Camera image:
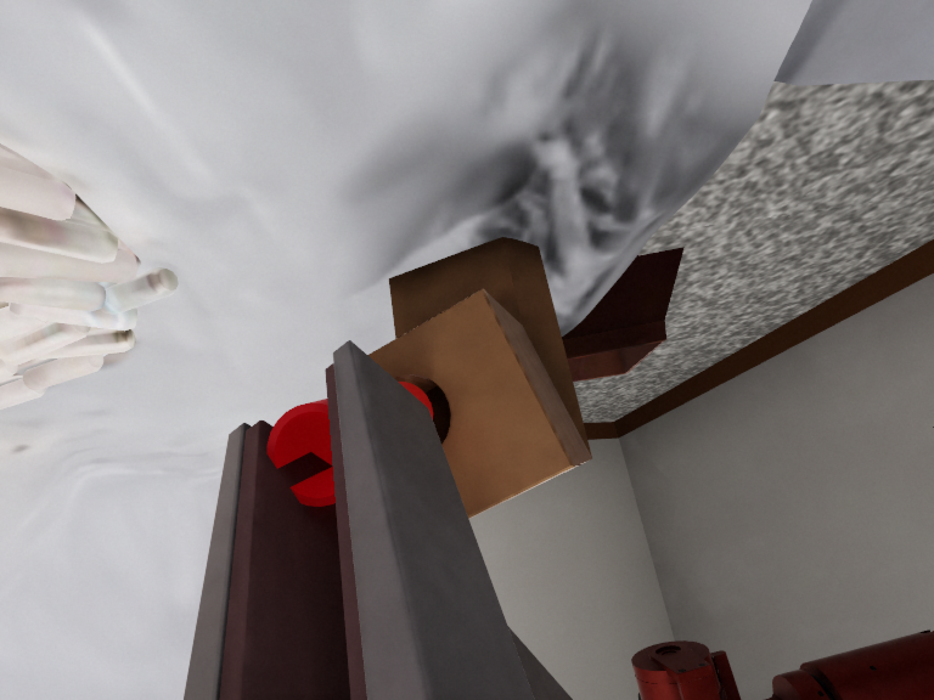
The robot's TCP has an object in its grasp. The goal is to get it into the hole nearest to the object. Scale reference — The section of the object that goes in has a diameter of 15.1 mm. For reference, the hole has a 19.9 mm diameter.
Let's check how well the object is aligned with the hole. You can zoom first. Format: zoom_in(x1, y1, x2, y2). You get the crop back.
zoom_in(170, 250, 460, 540)
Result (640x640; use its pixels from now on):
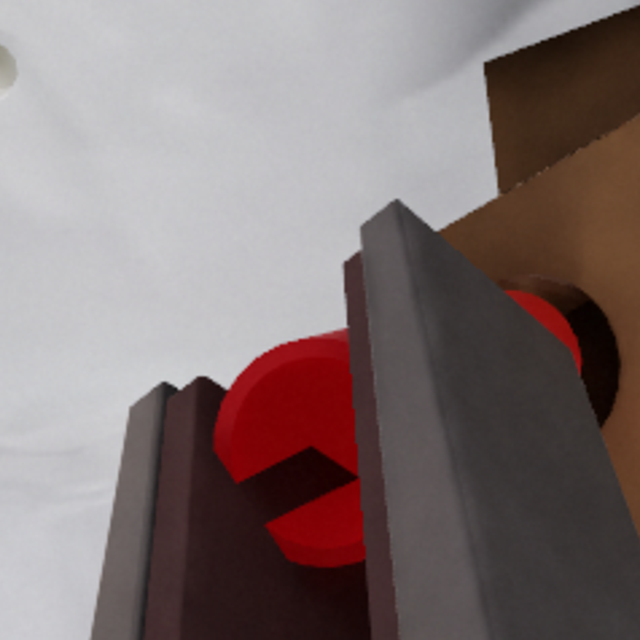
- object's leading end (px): [512, 362]
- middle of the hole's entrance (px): [528, 369]
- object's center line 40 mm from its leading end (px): [344, 440]
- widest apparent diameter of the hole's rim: 196 px
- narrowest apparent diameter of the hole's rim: 178 px
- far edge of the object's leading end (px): [441, 358]
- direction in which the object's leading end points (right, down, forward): [0.18, -0.02, 0.98]
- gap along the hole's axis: 3 mm
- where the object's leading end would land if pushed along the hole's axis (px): [523, 364]
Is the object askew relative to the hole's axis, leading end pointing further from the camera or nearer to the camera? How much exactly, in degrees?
further, 8°
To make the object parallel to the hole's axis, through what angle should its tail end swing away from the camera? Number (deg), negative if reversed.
8
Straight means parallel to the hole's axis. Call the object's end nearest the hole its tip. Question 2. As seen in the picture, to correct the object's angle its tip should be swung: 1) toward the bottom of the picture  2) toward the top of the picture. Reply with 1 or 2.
1
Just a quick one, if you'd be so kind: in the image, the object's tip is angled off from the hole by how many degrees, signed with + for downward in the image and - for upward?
-9°
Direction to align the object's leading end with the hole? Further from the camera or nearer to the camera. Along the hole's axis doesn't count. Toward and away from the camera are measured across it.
nearer
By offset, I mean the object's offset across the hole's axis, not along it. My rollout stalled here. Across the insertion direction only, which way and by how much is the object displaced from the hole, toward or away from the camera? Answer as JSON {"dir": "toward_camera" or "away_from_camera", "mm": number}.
{"dir": "away_from_camera", "mm": 1}
